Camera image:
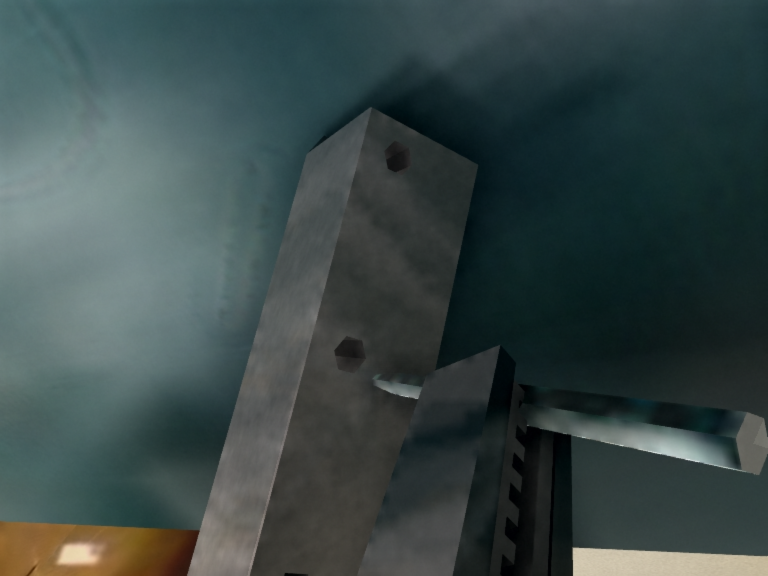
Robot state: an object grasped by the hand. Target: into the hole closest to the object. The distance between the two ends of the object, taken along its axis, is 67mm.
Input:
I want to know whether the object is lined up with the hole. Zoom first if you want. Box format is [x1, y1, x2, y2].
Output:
[290, 300, 430, 440]
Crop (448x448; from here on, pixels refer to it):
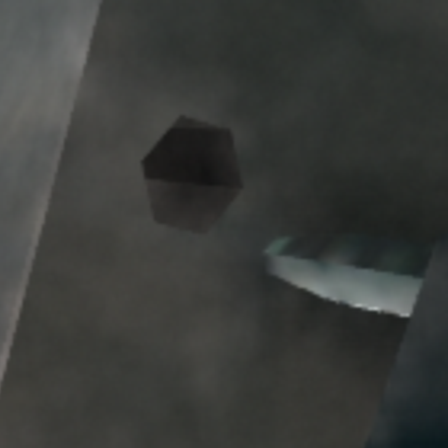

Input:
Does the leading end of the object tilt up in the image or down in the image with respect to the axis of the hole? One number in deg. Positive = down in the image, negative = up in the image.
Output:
0.1

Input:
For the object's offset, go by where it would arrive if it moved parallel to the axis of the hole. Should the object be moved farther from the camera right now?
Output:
No
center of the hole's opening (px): (193, 175)
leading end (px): (279, 257)
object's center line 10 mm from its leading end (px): (368, 272)
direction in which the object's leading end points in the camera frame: [-0.51, 0.07, 0.86]
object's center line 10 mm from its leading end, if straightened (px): (368, 272)
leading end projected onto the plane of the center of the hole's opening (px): (266, 255)
